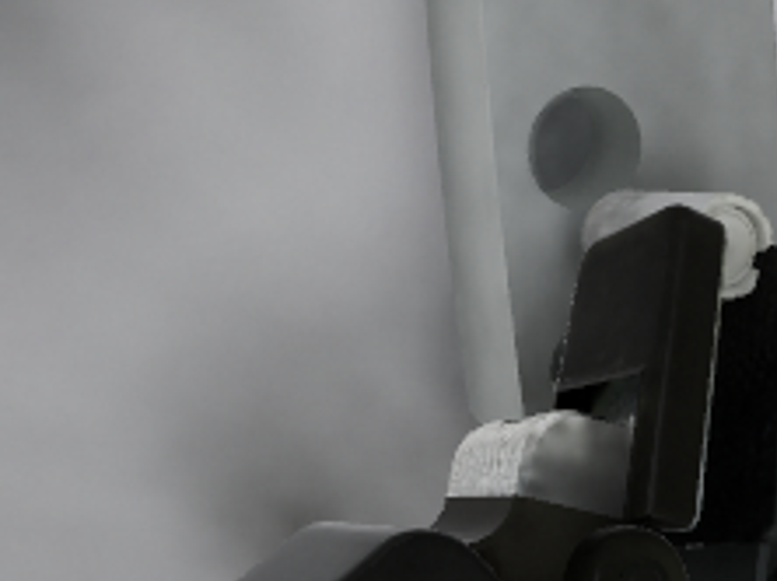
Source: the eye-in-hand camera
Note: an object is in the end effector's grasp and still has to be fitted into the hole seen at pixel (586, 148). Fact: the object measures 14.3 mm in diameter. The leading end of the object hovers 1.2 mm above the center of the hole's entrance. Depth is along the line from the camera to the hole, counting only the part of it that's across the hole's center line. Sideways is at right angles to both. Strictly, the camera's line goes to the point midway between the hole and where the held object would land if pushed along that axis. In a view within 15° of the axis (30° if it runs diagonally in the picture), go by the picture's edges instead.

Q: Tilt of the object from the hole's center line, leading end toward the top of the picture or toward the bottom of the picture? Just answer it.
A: down
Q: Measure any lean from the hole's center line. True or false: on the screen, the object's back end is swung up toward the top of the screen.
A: True
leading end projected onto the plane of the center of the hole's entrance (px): [619, 235]
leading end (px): [623, 237]
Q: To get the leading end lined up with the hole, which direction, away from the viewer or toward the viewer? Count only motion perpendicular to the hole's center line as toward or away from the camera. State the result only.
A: toward
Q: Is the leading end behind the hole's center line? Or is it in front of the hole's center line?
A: behind
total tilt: 8°
